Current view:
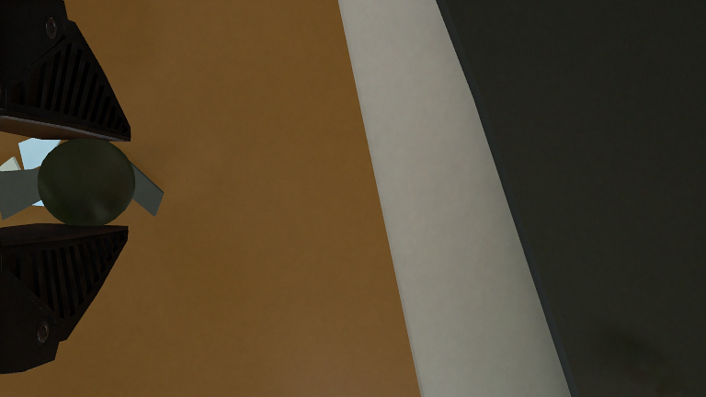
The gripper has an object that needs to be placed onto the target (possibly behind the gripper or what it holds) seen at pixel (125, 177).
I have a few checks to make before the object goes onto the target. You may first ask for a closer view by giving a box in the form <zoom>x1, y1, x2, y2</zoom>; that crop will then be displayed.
<zoom>0, 70, 200, 270</zoom>
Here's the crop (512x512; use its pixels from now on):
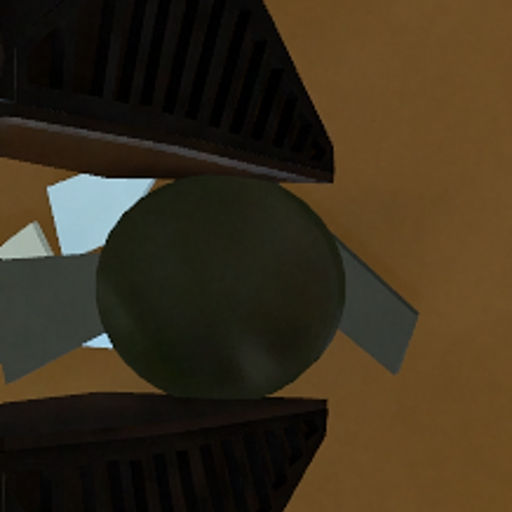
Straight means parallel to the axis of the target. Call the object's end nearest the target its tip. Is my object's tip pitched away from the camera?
Yes.
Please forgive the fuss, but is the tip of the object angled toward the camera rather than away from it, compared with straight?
No
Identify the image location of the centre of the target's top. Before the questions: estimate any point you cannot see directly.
(321, 274)
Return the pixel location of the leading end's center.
(230, 285)
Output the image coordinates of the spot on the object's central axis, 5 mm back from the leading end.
(220, 289)
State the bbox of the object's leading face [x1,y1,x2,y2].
[111, 172, 346, 395]
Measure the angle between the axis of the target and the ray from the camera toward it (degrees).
19°
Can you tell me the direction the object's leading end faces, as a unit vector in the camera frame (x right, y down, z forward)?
[-0.16, -0.13, 0.98]
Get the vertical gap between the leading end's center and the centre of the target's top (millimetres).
30.2 mm
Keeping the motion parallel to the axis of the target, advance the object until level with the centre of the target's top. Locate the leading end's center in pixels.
(315, 256)
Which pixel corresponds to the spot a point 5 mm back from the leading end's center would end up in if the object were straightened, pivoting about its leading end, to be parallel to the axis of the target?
(213, 290)
